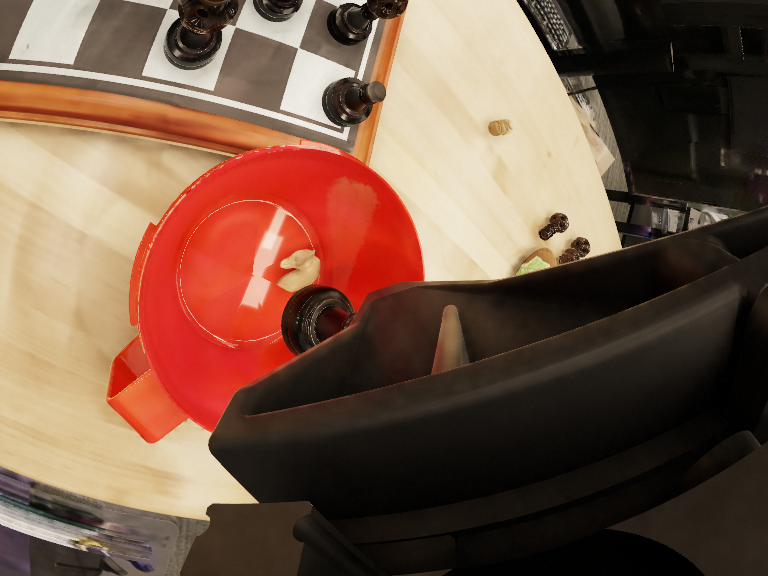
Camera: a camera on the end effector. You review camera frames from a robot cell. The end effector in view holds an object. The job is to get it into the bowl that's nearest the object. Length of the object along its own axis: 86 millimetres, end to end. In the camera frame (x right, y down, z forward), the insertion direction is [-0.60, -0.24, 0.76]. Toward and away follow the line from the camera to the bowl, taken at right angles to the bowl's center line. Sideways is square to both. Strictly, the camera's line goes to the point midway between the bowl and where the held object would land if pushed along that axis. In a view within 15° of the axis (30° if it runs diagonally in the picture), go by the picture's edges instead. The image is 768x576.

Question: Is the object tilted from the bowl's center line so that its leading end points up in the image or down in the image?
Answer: Down

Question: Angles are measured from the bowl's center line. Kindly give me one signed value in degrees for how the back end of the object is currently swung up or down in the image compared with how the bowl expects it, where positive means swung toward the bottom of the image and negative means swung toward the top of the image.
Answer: -13°

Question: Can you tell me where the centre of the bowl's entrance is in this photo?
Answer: (305, 311)

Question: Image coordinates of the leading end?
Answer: (314, 322)

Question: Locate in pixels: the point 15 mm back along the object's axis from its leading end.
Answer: (337, 327)

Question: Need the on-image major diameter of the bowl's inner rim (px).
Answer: 304 px

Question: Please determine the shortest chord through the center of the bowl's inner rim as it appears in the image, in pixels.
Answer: 268 px

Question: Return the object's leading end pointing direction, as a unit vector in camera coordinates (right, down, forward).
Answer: [-0.69, -0.04, 0.72]

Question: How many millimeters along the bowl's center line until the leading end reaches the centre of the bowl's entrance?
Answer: 11 mm

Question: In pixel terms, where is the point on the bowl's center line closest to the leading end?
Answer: (317, 319)

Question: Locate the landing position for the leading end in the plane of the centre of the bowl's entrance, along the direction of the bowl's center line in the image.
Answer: (303, 314)
